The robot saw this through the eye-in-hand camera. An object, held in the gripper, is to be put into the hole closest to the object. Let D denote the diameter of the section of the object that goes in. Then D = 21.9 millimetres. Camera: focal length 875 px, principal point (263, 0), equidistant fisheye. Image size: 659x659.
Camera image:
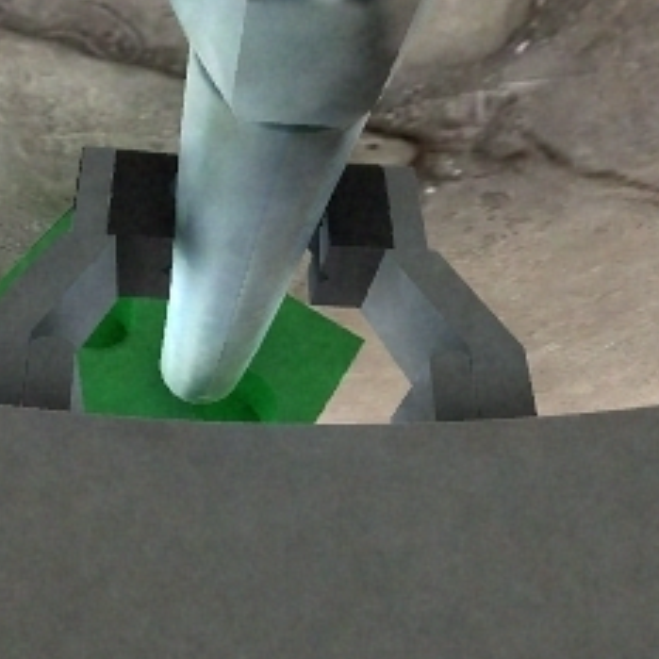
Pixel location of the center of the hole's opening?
(235, 405)

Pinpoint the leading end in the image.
(200, 365)

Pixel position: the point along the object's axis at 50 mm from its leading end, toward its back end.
(214, 315)

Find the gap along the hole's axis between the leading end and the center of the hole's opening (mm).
6.0 mm

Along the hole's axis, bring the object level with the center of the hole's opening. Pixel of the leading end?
(198, 373)

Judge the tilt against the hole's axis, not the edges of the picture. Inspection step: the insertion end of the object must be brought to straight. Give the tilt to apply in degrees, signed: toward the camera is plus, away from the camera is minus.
11°

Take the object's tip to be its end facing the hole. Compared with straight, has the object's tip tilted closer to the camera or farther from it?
Farther from the camera.

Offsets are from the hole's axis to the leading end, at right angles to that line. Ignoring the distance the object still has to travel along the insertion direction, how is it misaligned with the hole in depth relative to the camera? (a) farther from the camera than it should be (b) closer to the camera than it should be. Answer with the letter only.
a

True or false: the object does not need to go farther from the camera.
True
